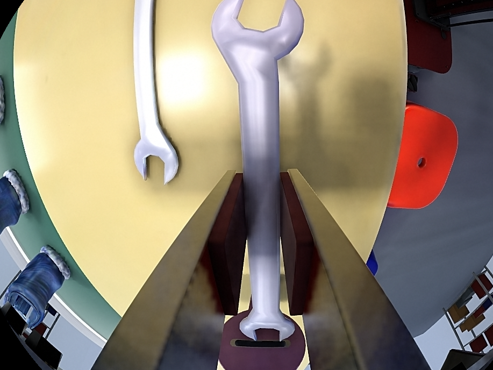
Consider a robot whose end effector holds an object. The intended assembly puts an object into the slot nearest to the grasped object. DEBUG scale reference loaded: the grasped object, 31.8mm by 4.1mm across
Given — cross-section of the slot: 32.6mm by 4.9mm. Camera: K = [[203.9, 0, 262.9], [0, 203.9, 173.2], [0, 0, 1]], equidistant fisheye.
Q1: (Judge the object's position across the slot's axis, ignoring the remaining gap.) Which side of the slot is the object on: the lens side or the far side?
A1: the far side
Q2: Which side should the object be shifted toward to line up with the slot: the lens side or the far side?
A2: the lens side
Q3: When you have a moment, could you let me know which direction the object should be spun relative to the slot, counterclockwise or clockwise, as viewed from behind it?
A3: Counterclockwise
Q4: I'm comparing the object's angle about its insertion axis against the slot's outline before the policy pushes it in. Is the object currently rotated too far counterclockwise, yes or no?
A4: No.
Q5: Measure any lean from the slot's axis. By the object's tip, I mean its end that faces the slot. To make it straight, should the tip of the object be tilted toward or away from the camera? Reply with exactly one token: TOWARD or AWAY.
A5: AWAY
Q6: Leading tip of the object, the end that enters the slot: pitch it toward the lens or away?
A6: Away
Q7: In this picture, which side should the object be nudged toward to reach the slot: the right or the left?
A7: It should be nudged toward the left.
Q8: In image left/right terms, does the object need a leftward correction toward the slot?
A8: Yes
